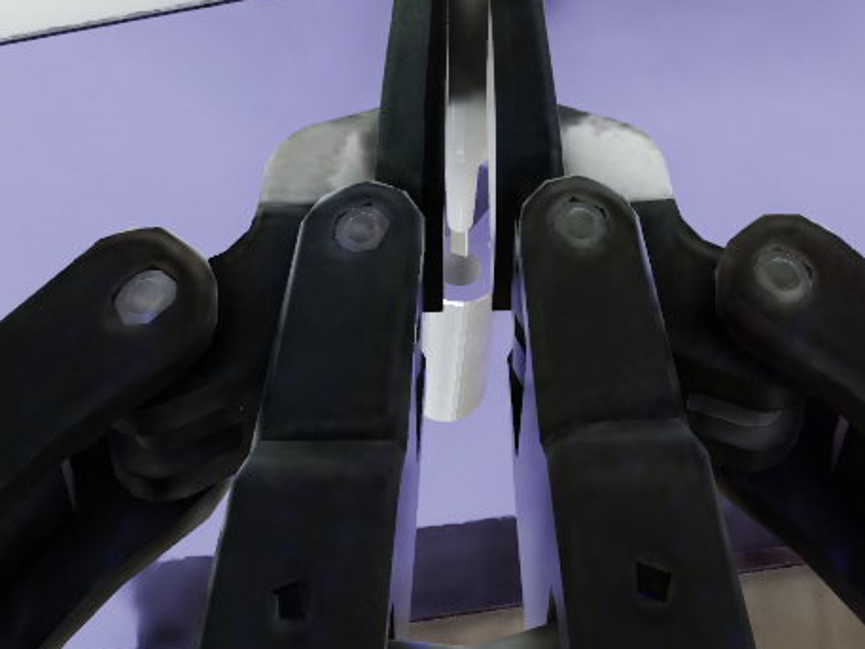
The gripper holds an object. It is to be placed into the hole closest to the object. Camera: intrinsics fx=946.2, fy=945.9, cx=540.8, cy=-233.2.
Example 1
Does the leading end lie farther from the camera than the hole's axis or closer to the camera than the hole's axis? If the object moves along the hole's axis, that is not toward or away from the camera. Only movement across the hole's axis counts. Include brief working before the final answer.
Leading end at (459, 252), hole at (459, 267)
Gap along the axis ≈ 9.3 mm
Pushed straight in, it lands at (454, 295)
Its miss has a component of 28.7 px closer to the camera
Scale that way ≈ 4.87 px/mm
Offset = 28.7 / 4.87 = 5.9 mm
Answer: closer

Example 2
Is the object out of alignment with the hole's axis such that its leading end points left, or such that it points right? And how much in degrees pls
3 degrees right

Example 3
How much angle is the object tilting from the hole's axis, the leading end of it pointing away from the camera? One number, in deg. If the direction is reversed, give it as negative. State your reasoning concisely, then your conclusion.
If it were straight, the object would be seen about 45° from end-on
It's seen about 34° from end-on
Its tail end leans 45 - 34 = 11° closer to the camera, so its leading end points farther from the camera
Answer: 11
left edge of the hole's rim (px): (437, 265)
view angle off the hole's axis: 44 degrees
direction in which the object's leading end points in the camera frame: [-0.06, 0.88, 0.48]
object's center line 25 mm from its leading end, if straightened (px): (473, 125)
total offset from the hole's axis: 5.9 mm
